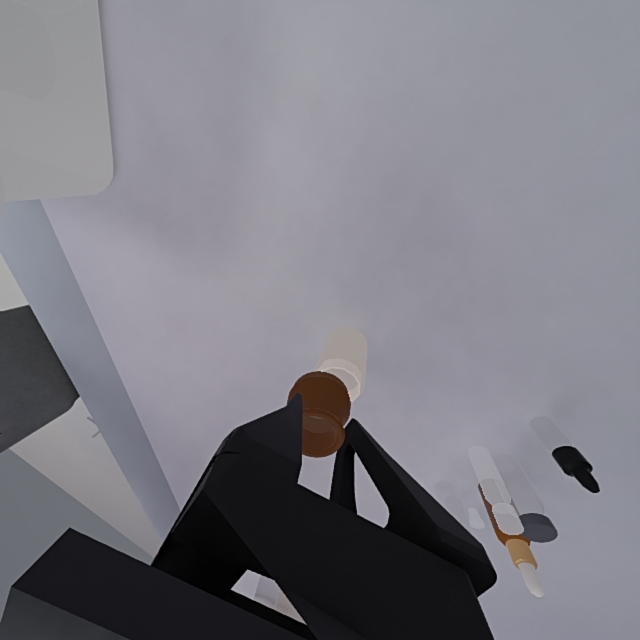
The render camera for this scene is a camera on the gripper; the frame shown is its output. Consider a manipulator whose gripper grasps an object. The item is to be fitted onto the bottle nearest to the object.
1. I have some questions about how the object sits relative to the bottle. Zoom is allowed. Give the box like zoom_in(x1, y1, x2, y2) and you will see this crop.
zoom_in(250, 330, 390, 470)
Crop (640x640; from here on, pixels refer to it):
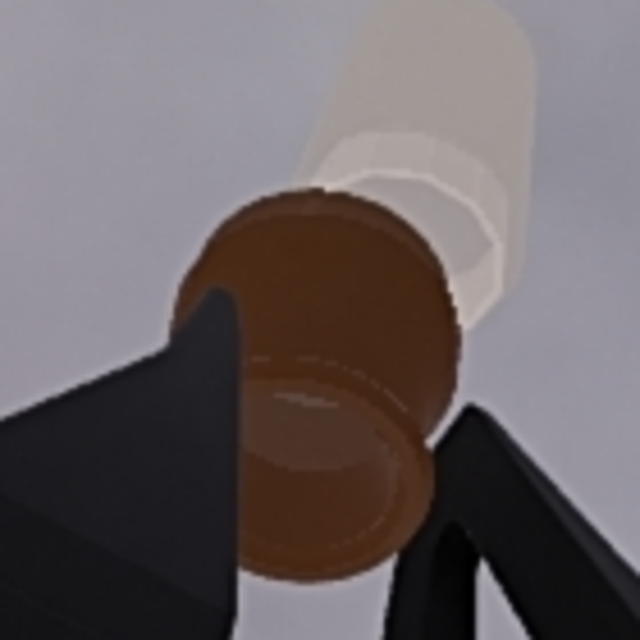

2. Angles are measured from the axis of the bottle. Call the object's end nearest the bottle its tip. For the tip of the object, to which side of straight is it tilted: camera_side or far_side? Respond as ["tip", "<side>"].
["tip", "far_side"]

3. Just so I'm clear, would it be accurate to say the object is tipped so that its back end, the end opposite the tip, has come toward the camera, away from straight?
Yes

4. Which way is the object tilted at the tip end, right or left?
Left
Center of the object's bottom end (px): (320, 302)
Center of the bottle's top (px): (397, 257)
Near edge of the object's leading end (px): (347, 192)
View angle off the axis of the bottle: 39.6 degrees
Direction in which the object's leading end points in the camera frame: [0.10, -0.33, 0.94]
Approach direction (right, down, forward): [0.21, -0.39, 0.90]
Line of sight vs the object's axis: 37.8 degrees
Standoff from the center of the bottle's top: 18 mm
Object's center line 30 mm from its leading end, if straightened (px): (268, 467)
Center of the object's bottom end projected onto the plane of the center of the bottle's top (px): (344, 227)
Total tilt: 7.7 degrees
